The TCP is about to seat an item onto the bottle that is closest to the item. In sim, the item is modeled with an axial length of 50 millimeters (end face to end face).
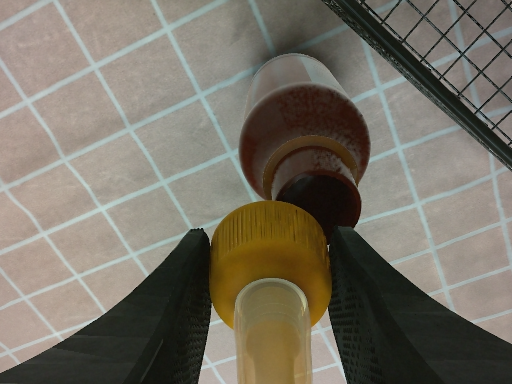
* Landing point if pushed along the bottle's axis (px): [268, 242]
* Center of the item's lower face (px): [268, 250]
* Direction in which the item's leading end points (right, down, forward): [0.01, -0.46, 0.89]
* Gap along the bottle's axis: 4 mm
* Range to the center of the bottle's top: 11.7 cm
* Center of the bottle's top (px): [317, 210]
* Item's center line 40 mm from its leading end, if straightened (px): [270, 366]
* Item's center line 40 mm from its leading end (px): [272, 370]
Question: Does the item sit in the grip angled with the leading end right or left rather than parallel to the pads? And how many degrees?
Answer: 0 degrees
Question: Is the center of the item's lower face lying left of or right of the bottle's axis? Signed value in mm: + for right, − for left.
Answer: -15
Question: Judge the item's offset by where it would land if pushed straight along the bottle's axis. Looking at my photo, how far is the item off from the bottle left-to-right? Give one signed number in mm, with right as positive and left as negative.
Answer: -15 mm
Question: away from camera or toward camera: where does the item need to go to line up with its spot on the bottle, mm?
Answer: toward camera, 9 mm
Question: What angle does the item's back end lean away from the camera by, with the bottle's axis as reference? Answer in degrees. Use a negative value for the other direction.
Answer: 1
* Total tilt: 2 degrees
